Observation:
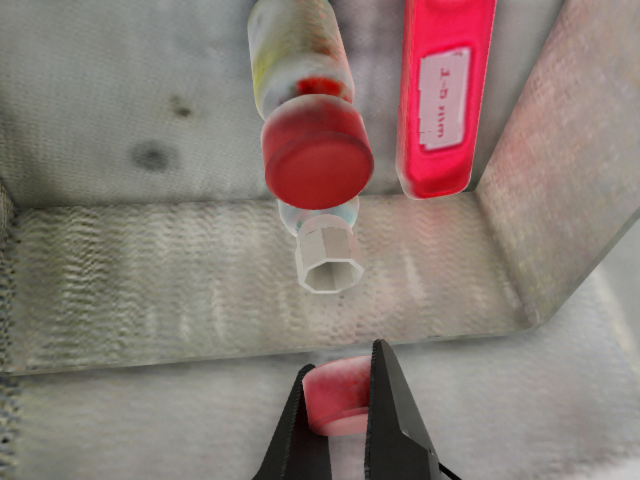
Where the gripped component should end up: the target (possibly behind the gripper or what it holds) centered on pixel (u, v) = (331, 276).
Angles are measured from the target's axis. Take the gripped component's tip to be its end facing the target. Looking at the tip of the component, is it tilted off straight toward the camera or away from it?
Toward
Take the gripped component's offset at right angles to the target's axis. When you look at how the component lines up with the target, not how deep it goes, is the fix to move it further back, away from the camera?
No
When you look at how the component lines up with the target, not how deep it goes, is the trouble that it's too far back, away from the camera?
Yes
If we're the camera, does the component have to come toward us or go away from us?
toward us
